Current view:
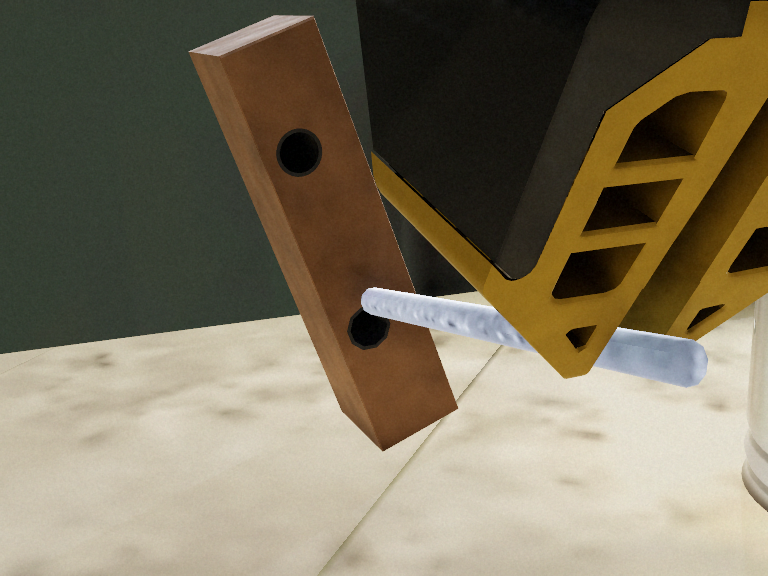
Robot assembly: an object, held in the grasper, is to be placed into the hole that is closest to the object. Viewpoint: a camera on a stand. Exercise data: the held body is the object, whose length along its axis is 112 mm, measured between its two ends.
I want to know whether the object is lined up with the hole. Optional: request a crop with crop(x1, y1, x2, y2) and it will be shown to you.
crop(310, 210, 460, 360)
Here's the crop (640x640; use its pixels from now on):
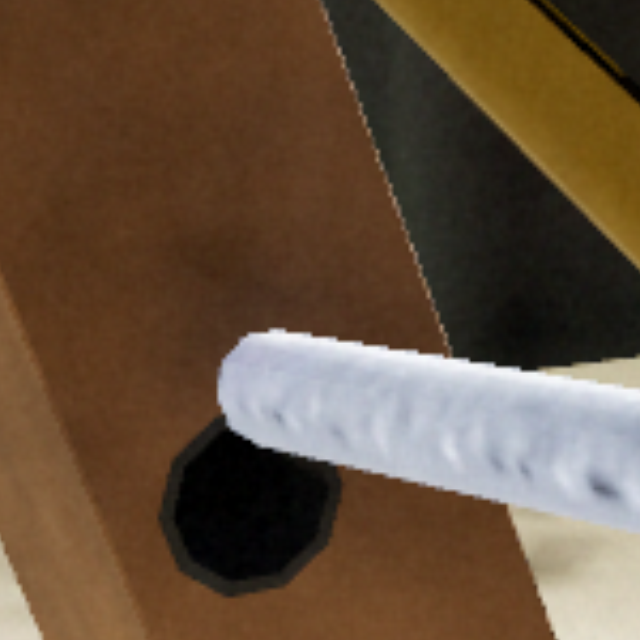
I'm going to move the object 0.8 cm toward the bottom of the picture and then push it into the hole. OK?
No. Swing the object's rear end 11° toward the bottom of the picture, pivoting on its leading end. Then make that move, and slide it straight in.
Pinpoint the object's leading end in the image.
(265, 387)
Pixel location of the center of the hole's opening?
(251, 502)
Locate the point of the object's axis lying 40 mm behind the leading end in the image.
(589, 451)
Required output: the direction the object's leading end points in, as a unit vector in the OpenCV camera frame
[-0.38, -0.06, 0.92]
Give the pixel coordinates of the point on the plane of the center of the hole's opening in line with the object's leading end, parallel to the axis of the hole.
(243, 372)
